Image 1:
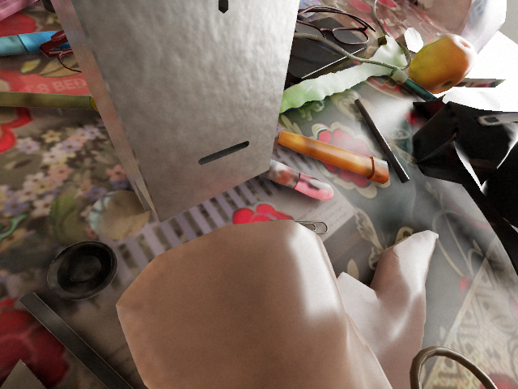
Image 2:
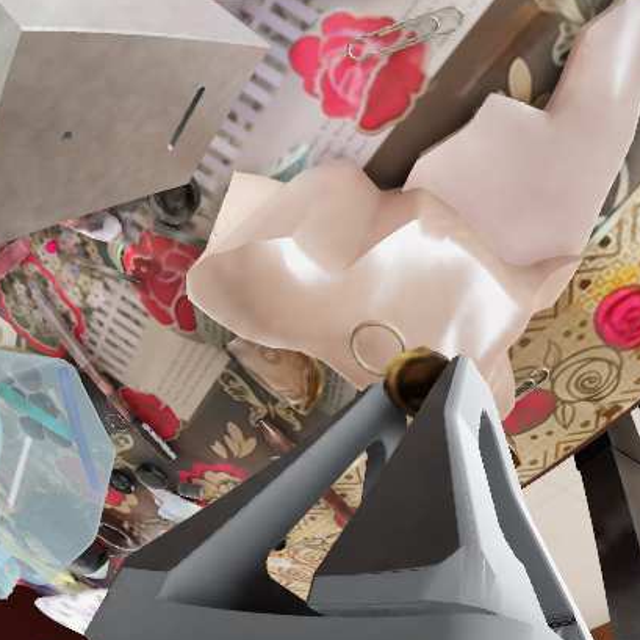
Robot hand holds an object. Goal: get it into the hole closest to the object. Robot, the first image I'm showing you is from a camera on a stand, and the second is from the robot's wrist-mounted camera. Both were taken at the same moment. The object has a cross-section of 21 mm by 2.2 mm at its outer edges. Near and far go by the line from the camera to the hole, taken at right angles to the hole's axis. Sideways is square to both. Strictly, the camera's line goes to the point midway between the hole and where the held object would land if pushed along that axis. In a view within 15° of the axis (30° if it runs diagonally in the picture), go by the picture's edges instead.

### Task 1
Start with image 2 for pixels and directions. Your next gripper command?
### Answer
Tilt the object's back end 3 deg farther from the camera, pivoting on its leading end. Shift the object 9.2 mm up in the image. Then slide it straight in.
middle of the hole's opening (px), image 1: (225, 152)
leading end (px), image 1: (413, 359)
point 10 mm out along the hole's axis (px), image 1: (241, 167)
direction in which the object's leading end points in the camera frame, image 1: [-0.67, -0.57, 0.47]
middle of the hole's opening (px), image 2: (185, 119)
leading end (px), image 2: (355, 328)
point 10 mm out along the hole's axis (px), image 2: (208, 141)
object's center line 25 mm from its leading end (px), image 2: (431, 393)
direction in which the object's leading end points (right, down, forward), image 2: [-0.76, -0.65, 0.09]
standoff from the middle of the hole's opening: 72.1 mm
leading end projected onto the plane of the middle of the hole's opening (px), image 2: (162, 143)
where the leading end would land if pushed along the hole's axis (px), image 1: (205, 148)
